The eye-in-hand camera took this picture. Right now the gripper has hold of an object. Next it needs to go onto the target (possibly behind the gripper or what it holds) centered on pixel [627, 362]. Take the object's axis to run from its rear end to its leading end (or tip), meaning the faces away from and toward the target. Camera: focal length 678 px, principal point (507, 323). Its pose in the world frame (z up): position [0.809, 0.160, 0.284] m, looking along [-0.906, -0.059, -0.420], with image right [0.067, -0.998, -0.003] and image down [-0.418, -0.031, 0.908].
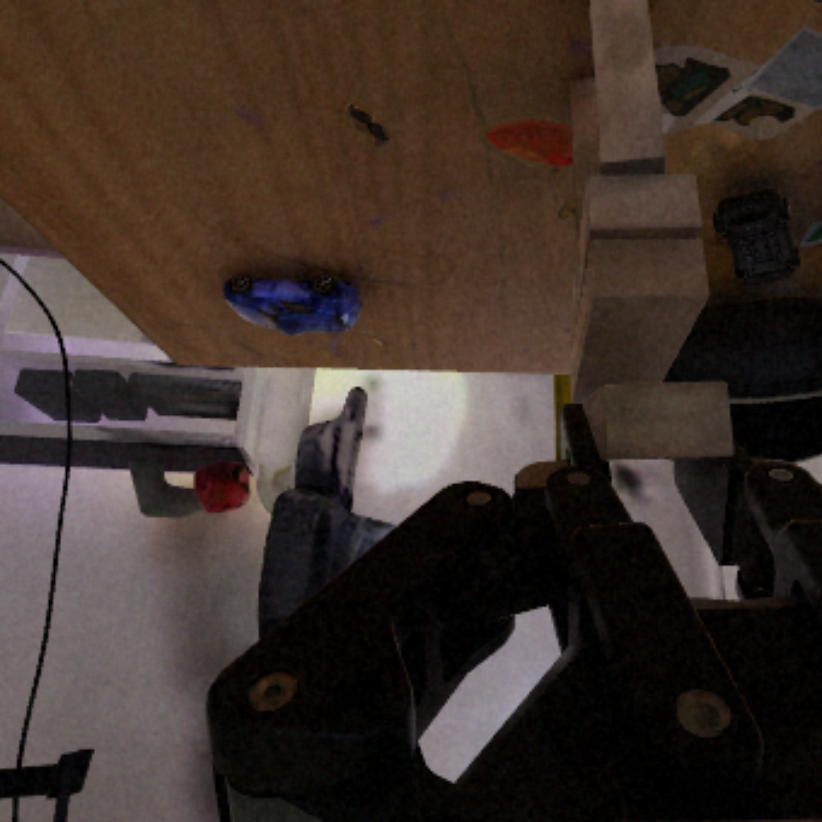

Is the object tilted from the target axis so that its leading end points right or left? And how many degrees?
Right, 1°
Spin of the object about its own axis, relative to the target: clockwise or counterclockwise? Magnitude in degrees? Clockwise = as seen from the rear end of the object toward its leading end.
Clockwise, 1°
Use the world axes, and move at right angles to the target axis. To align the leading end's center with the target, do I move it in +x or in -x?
-x
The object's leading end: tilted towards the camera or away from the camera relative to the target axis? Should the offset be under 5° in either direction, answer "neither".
Towards
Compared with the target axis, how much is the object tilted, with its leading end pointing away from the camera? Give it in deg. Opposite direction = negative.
-14
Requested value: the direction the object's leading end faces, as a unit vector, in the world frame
[0.23, 0.05, -0.97]
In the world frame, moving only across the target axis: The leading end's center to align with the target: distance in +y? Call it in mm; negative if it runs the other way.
-1.6
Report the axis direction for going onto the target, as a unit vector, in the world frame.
[0.00, 0.00, -1.00]
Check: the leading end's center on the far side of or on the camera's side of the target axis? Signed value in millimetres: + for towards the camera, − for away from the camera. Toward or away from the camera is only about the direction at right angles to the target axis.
6.0
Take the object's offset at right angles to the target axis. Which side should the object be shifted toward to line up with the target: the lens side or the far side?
the far side
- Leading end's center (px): (629, 399)
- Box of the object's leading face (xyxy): [565, 380, 728, 411]
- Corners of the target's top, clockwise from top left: (592, 296), (713, 295), (650, 406), (569, 407)
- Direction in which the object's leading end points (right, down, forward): [-0.03, -0.98, 0.20]
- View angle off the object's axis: 85°
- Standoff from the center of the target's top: 12.2 mm
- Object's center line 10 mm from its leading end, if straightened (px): (632, 438)
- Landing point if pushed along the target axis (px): (625, 353)
